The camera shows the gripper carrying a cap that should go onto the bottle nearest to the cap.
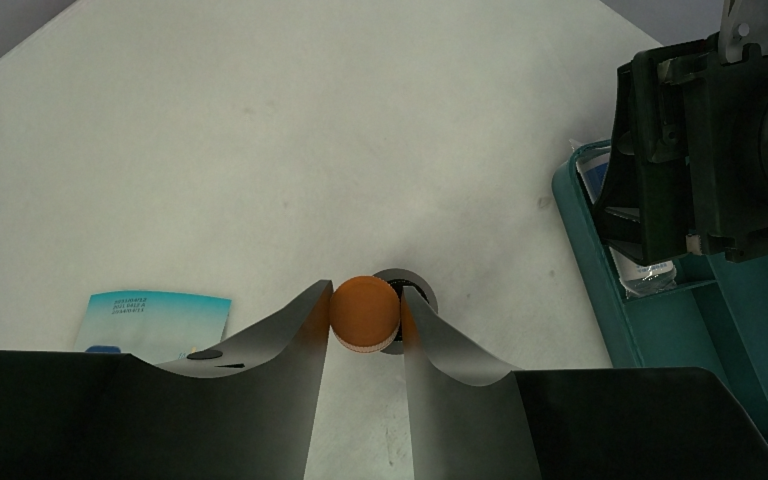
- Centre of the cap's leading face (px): (365, 318)
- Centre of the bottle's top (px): (402, 308)
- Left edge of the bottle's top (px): (374, 308)
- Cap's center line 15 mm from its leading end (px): (364, 310)
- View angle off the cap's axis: 12°
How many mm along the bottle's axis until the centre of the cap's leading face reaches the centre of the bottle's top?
Can't tell exactly from nearly end-on: probably 0 to 5 mm. A look from the side would settle it.
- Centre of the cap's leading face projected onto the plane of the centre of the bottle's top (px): (365, 318)
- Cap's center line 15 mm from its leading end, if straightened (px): (365, 318)
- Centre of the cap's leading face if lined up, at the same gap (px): (402, 308)
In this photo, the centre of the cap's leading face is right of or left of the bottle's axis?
Left
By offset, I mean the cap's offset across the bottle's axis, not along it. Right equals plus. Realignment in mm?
15.9 mm
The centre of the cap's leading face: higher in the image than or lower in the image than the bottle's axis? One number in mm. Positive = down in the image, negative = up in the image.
4.3
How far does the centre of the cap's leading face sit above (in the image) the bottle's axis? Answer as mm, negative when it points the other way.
-4.3
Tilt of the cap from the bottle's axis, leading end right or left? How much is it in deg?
Right, 2°
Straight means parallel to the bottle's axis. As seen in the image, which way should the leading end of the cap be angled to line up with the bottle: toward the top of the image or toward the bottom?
top
